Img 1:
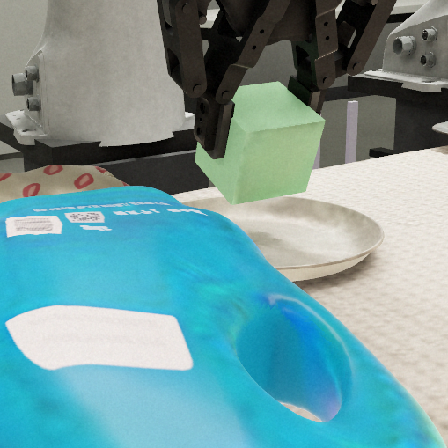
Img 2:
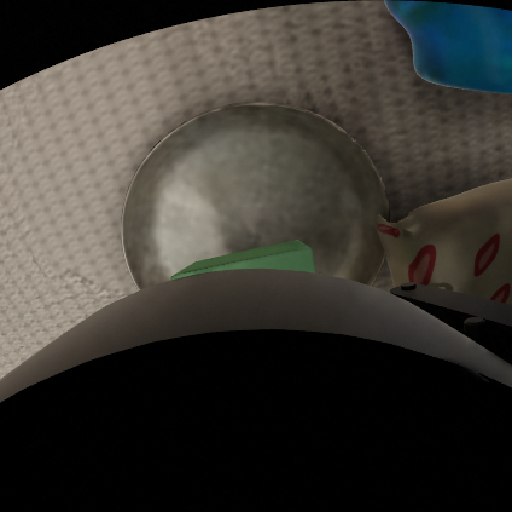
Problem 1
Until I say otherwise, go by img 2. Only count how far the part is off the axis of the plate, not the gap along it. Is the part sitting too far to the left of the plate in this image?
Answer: Yes
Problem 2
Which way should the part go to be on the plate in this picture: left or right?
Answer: right
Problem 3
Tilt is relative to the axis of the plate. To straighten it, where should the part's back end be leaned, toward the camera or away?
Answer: It should be leaned away from the camera.
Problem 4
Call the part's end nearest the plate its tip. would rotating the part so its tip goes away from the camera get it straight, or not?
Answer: no
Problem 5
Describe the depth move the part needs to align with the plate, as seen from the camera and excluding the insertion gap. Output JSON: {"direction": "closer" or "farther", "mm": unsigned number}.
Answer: {"direction": "closer", "mm": 18.8}
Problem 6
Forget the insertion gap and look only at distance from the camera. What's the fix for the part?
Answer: Move it toward the camera.
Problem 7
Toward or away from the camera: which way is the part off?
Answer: Away from the camera
